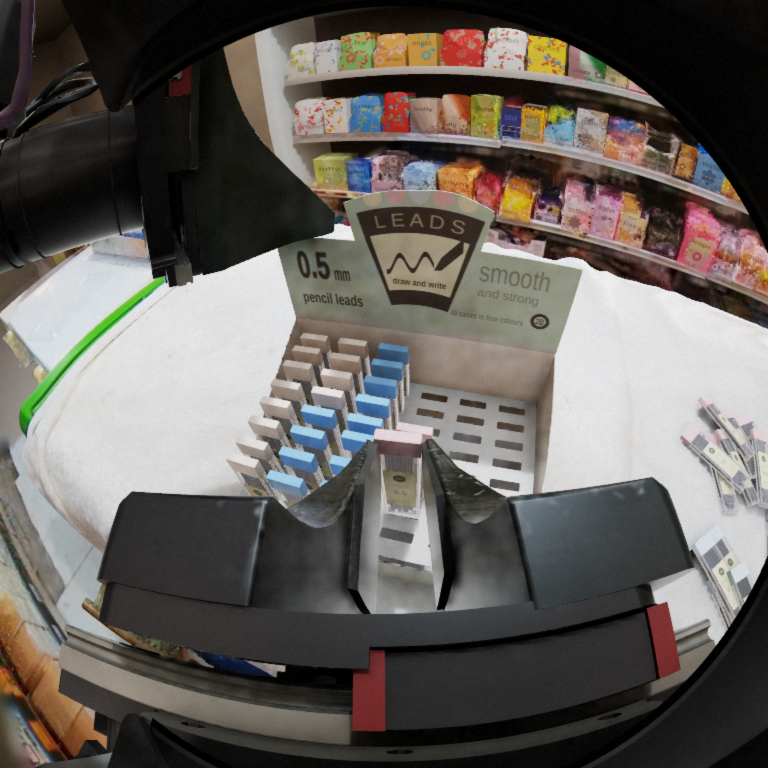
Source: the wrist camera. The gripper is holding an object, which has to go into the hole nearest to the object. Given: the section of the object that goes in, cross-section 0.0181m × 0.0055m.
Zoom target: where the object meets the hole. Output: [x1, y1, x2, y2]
[340, 440, 440, 540]
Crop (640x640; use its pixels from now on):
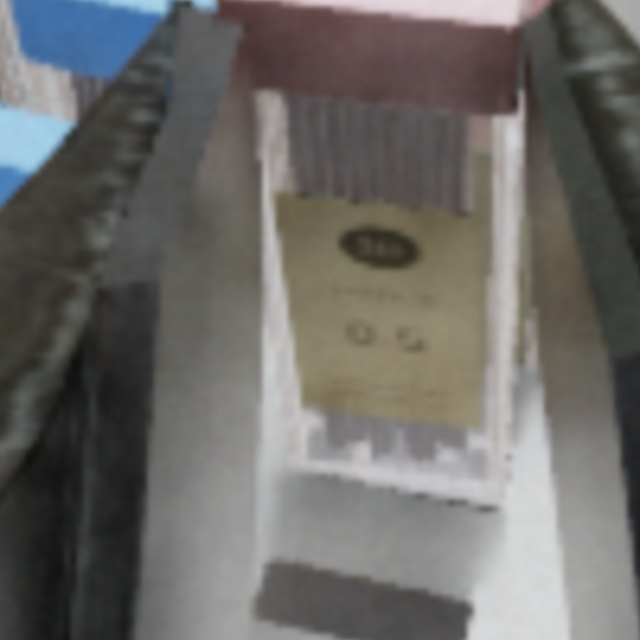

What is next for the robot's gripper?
Twist the object 5° clockwise, as seen from its tail end. Then slide it straight in.
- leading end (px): x=400, y=457
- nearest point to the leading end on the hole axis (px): x=405, y=456
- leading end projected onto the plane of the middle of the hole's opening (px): x=400, y=463
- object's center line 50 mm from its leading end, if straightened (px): x=386, y=152
